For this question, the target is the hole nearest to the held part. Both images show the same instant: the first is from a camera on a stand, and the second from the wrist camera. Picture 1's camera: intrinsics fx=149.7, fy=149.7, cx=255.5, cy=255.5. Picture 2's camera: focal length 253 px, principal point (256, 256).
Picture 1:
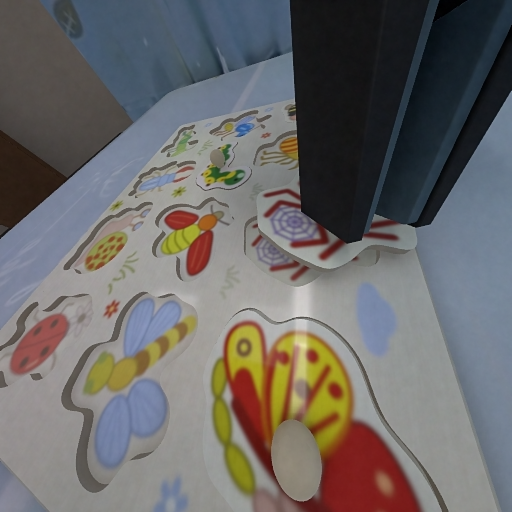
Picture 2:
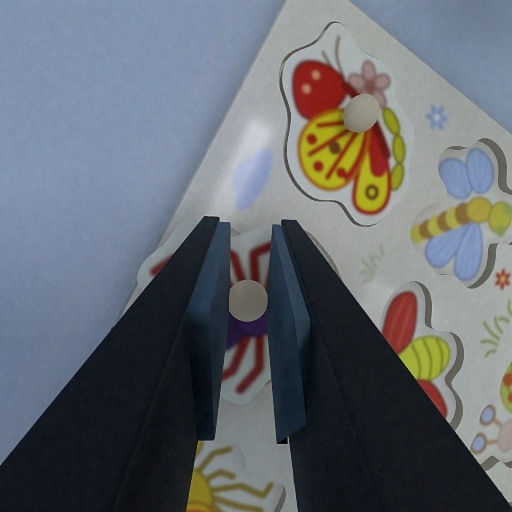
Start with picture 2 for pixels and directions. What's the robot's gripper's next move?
Tilt the held part's rear end 9.5° right and 2.4° down in the image, pivoting on its leading end. Shift the held part 9.9 mm right and 1.2 mm down in the image. Then slide it straight in.
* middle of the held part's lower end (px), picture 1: (328, 211)
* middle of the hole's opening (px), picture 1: (306, 228)
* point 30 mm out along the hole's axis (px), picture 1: (310, 174)
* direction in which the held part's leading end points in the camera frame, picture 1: [0.06, 0.50, 0.86]
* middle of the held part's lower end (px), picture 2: (240, 306)
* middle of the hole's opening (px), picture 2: (263, 303)
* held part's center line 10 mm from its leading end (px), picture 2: (239, 313)
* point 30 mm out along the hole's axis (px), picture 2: (290, 330)
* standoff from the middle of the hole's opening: 8.4 mm
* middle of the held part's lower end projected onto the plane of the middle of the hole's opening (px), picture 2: (237, 301)
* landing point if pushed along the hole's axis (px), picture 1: (325, 223)
